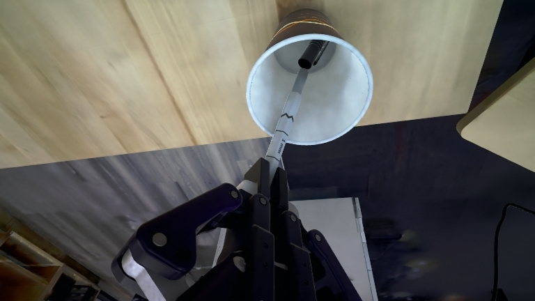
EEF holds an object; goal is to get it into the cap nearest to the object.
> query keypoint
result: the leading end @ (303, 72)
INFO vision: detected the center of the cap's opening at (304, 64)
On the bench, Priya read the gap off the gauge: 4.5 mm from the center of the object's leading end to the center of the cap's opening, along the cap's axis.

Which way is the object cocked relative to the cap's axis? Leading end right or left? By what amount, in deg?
Left, 8°

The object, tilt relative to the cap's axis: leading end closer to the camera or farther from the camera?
Farther

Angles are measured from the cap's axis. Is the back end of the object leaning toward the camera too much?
Yes

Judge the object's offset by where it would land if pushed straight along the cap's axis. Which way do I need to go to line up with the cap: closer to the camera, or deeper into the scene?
Closer to the camera.

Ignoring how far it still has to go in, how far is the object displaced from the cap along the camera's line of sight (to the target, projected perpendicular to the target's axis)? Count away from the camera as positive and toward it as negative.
+3.9 mm
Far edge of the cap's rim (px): (302, 67)
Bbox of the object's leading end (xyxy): [298, 68, 308, 75]
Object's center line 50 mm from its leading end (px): (286, 118)
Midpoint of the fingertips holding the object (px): (264, 173)
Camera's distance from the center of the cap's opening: 24.3 cm
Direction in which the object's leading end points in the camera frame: [0.32, -0.85, 0.42]
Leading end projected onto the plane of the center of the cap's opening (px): (305, 68)
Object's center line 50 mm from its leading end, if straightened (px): (277, 116)
